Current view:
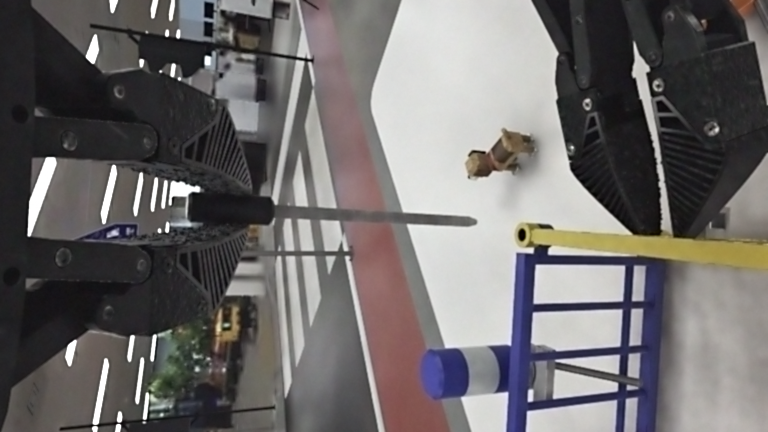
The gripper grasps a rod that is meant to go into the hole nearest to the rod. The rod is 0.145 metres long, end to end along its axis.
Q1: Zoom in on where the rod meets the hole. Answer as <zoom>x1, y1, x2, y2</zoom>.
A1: <zoom>420, 150, 550, 280</zoom>
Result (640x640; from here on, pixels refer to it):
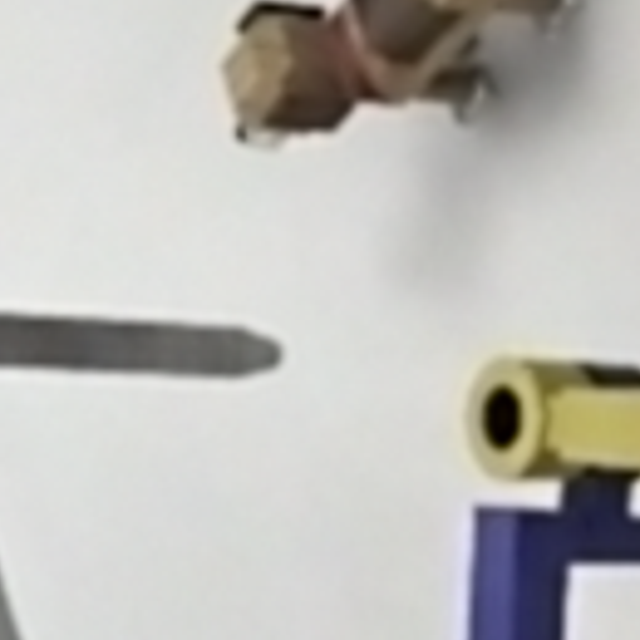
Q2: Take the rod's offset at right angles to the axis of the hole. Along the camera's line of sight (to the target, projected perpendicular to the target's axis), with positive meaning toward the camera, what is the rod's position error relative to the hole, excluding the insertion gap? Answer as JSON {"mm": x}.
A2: {"mm": -4.8}
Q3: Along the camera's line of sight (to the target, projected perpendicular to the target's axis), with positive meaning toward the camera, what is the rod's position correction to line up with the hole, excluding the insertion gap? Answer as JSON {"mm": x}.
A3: {"mm": 4.8}
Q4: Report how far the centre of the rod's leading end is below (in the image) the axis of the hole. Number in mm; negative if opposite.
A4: -6.0
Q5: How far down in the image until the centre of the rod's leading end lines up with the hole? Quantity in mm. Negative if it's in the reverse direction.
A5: 6.0
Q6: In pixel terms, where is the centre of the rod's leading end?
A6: x=274, y=354
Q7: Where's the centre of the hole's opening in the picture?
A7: x=501, y=418
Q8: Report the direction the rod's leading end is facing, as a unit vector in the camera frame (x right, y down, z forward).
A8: [0.90, 0.05, 0.43]
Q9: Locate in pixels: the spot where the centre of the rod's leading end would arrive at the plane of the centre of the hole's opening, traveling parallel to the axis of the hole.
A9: x=477, y=364
